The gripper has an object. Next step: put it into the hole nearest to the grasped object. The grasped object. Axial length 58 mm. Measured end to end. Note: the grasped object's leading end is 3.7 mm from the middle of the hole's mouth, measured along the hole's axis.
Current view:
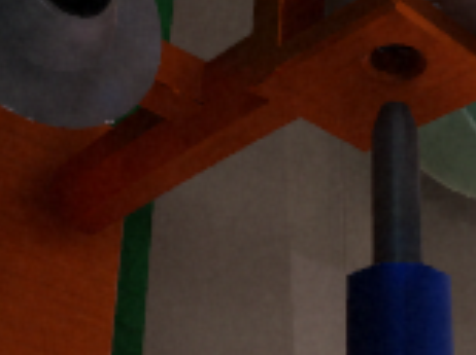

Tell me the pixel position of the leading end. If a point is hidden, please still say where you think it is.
(394, 107)
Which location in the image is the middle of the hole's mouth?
(395, 62)
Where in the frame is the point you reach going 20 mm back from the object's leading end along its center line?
(397, 247)
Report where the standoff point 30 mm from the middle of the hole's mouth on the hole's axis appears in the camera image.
(399, 281)
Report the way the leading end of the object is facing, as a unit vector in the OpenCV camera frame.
[0.00, -0.96, 0.29]
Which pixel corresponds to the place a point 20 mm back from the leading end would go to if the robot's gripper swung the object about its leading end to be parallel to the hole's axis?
(397, 247)
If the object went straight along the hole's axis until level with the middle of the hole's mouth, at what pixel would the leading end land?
(394, 83)
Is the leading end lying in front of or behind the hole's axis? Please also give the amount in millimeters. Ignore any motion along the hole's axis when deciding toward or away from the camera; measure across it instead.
4.7 mm behind
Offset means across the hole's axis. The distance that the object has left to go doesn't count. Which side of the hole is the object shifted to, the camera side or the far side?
The far side, 4.7 mm.
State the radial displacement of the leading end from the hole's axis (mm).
4.7
